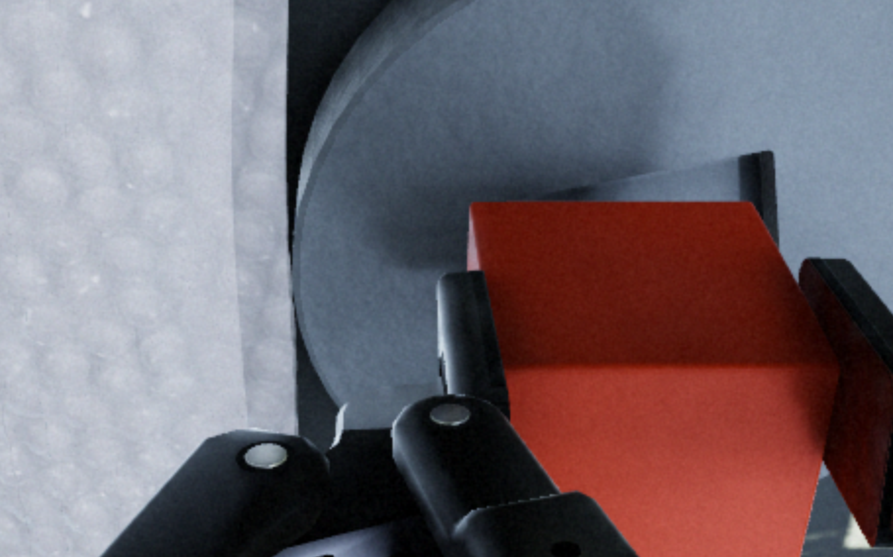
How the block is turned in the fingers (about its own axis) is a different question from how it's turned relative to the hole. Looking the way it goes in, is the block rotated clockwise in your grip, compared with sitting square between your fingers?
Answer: Yes
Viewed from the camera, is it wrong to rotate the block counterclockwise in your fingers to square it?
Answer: No
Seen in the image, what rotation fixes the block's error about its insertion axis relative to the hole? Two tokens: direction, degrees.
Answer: anticlockwise 13
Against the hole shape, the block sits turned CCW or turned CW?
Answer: CW
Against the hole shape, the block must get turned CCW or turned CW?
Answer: CCW
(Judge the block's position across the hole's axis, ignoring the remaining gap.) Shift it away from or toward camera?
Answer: Away
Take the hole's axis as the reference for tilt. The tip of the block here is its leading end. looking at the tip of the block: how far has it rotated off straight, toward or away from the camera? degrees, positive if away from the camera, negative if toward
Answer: +4°
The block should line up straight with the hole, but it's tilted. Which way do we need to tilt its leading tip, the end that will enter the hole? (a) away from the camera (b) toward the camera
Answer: b
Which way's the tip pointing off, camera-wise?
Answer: Away from the camera.
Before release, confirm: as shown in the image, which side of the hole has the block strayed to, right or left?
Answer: Left
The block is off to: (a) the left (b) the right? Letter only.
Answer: a
